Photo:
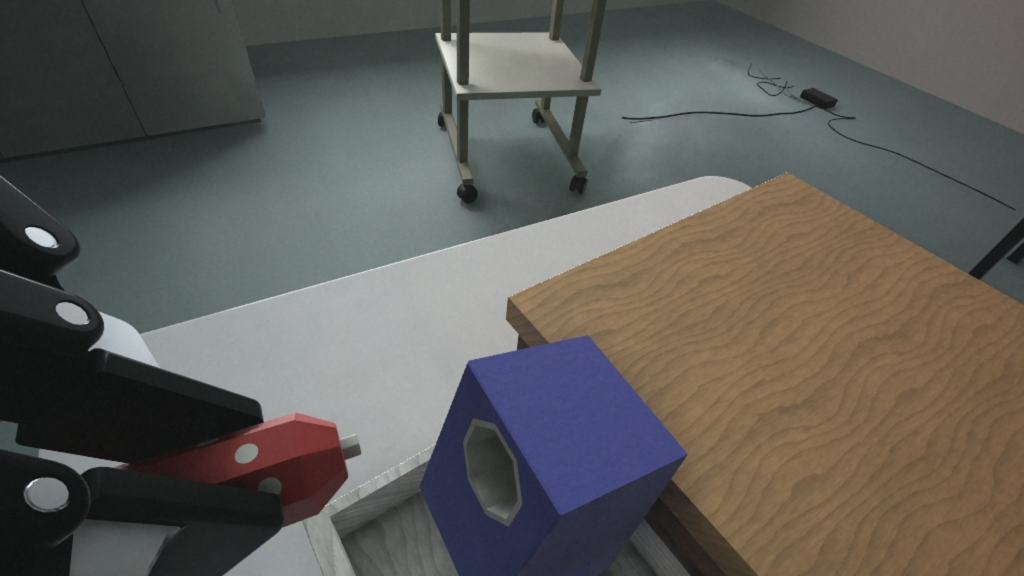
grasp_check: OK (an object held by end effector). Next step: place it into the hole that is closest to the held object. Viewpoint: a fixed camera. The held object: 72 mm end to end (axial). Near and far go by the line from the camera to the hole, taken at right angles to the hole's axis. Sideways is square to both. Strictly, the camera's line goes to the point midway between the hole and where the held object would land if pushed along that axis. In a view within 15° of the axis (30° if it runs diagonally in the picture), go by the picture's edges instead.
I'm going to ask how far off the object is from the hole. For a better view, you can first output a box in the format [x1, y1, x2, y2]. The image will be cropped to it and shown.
[210, 186, 600, 576]
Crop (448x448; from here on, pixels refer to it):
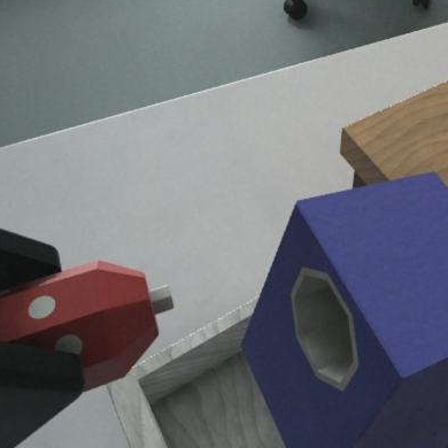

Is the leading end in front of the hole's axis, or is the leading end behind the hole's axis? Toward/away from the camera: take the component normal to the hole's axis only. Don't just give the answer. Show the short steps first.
Leading end at (171,296), hole at (321,327)
Gap along the axis ≈ 30.4 mm
Pushed straight in, it lands at (296,260)
Its miss has a component of 6.4 px away from the viewer
Scale that way ≈ 2.03 px/mm
Offset = 6.4 / 2.03 = 3.2 mm
Final answer: Behind

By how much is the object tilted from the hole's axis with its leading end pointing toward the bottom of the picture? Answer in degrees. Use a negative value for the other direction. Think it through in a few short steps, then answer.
Leading end at (171,296)
20 mm back along its center line: (68,331)
If it were straight, that would be at (67,326)
The difference has a component of 3.5 px toward the bottom of the picture
At about 5.32 px/mm, that's 3.5 / 5.32 = 0.7 mm
Its back end leans asin(0.7 / 20) = 2° that way, so its leading end points toward the top of the picture
Final answer: -2

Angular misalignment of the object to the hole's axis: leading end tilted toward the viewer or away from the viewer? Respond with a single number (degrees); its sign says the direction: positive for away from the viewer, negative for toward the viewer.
-16

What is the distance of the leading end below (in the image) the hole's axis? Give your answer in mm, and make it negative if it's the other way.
-16.0

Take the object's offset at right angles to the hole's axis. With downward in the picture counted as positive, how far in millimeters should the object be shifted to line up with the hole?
+16.0 mm
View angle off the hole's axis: 62 degrees
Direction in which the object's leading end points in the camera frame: [0.91, -0.23, 0.36]
